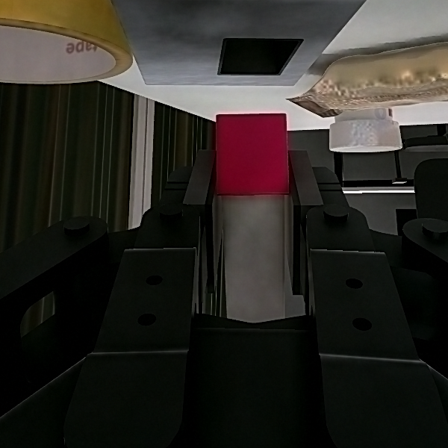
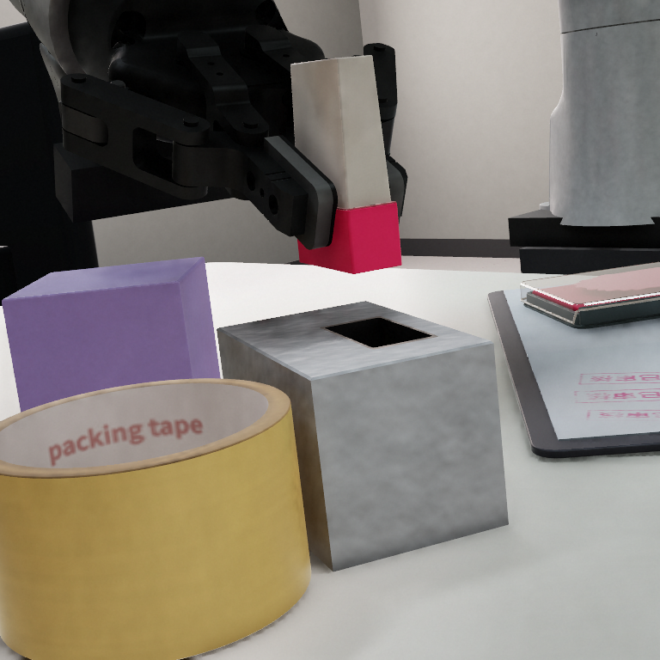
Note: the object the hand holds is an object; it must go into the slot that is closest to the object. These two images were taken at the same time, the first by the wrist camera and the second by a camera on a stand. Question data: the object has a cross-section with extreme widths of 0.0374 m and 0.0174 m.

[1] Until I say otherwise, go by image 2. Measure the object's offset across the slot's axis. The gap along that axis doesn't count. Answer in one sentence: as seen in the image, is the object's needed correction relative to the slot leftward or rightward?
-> Its needed correction is rightward.

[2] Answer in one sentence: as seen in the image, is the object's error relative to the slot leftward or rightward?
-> Its error is leftward.

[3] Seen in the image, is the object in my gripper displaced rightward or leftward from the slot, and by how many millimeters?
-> Leftward, 6.3 mm

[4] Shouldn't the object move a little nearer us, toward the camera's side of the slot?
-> Yes

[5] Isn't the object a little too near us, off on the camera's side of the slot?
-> No
